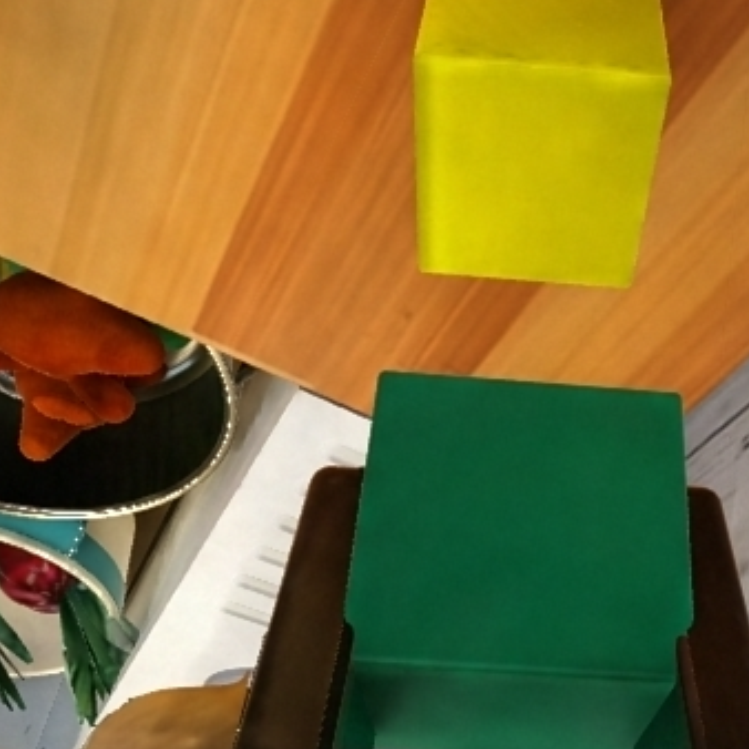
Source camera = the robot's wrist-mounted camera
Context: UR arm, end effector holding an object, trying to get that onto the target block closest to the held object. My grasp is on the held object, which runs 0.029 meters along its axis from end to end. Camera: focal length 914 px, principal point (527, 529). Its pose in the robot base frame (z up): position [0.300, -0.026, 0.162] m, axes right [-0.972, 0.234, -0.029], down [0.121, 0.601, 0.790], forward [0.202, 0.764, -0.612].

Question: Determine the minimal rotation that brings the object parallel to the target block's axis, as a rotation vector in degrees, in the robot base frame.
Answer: [10, -3, 0]
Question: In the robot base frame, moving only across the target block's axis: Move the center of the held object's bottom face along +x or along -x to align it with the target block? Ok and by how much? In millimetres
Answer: 3 mm -x
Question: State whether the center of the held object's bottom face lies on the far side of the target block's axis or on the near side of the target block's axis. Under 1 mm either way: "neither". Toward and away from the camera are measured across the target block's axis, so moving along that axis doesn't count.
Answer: far side
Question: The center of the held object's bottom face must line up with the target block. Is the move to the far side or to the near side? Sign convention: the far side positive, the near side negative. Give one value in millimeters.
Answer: -11
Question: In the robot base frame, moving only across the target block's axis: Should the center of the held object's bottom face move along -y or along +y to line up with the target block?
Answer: -y
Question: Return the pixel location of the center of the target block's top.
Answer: (533, 185)
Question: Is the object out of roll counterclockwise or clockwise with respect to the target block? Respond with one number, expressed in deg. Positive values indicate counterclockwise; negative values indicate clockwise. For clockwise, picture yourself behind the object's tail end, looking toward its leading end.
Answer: 0
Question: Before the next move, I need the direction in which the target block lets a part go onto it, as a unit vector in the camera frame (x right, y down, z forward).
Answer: [0.03, -0.79, 0.61]
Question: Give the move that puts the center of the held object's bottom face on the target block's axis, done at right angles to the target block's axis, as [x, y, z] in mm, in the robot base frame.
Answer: [-2.7, -10.2, 0.0]
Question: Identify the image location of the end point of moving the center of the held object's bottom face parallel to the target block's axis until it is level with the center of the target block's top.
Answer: (530, 257)
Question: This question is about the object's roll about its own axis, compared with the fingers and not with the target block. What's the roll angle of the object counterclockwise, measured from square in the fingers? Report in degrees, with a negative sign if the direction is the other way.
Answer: 0
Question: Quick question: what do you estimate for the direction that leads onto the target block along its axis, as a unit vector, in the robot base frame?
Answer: [0.00, 0.00, -1.00]
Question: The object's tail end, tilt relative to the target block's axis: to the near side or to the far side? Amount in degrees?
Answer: 10 deg to the far side
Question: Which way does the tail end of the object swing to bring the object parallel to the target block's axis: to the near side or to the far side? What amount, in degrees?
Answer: 10 deg to the near side
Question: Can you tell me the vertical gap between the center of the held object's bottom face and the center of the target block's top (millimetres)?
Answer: 36
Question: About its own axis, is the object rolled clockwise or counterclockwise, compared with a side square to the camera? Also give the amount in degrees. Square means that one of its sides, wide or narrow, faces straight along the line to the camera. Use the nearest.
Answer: 2 deg clockwise
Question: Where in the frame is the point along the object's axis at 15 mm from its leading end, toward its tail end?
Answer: (515, 584)
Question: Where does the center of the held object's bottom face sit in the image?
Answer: (522, 459)
